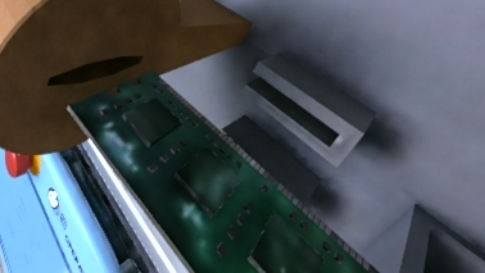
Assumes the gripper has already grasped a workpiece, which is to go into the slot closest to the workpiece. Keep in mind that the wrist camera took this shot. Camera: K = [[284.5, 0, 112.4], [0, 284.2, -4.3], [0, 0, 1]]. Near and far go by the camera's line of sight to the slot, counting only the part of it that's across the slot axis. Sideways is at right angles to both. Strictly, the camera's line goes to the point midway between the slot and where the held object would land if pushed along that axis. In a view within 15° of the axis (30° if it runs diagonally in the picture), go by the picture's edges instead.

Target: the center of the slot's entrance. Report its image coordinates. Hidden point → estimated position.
(101, 69)

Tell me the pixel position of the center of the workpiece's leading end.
(115, 86)

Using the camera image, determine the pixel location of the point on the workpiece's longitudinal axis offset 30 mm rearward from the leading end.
(218, 194)

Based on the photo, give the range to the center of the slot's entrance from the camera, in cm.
8.3 cm

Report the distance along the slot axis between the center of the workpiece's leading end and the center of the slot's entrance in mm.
9.1 mm

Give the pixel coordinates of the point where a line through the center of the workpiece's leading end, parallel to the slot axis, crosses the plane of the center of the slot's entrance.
(96, 64)

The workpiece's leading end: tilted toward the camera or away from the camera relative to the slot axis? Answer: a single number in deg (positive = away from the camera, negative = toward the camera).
-4

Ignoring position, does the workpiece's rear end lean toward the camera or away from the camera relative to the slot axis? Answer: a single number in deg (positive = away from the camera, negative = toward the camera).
4

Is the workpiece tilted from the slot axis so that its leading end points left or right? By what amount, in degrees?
left, 3 deg

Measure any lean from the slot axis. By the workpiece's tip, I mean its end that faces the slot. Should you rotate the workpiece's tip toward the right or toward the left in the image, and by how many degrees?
Toward the right, 3°

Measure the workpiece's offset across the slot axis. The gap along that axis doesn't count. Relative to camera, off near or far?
Near

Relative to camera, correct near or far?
Far
